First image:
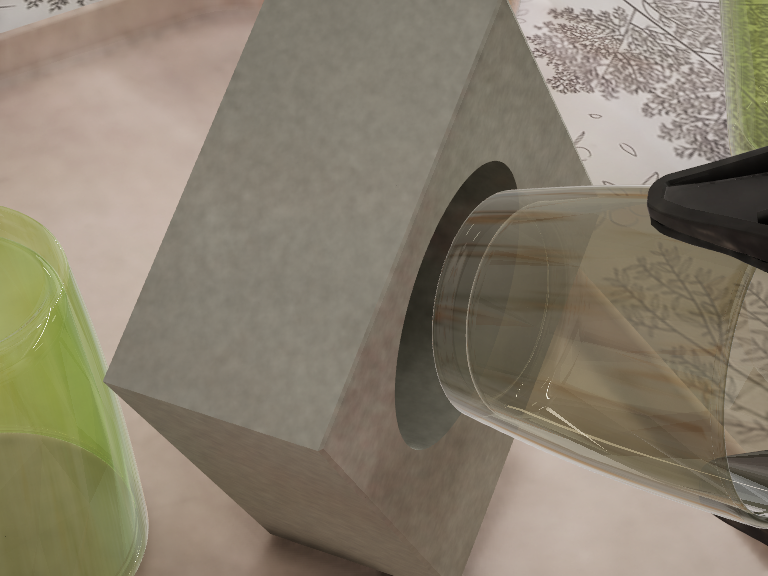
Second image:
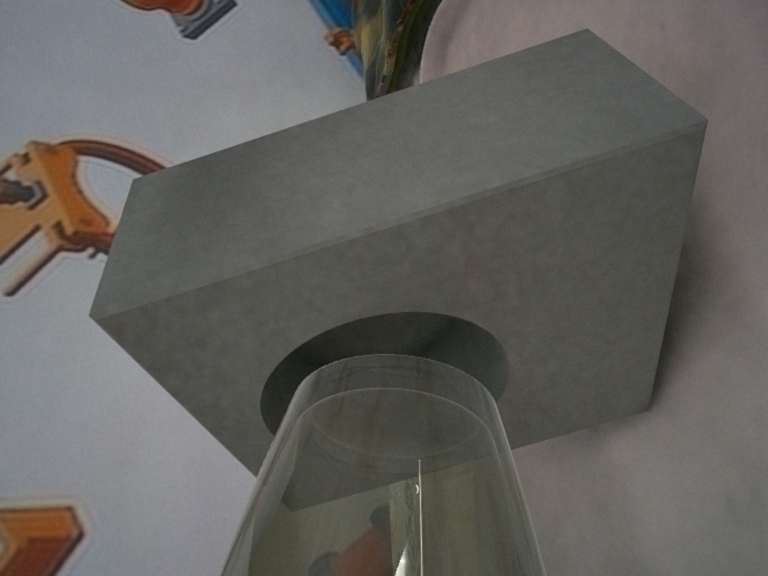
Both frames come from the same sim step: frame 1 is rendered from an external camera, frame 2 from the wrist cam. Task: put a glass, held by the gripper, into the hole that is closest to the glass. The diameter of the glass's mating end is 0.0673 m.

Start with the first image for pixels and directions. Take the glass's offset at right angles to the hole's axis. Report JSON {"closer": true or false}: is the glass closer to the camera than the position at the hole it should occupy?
{"closer": false}
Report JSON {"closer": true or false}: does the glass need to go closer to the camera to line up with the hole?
{"closer": true}
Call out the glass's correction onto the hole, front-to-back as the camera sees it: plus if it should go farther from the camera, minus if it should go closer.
-2.2 mm
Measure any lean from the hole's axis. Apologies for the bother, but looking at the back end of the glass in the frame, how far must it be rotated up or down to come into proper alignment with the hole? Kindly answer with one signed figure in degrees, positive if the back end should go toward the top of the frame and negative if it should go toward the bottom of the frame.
-5°
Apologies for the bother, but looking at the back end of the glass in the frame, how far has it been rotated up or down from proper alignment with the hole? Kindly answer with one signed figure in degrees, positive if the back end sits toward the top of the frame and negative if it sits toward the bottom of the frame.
+5°
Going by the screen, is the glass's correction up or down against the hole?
The correction is down on the screen.
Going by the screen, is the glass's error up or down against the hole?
The error is up on the screen.
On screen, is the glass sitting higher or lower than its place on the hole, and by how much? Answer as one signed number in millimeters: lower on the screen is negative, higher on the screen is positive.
+2.7 mm
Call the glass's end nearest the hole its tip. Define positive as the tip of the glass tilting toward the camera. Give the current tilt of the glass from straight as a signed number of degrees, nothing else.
-13
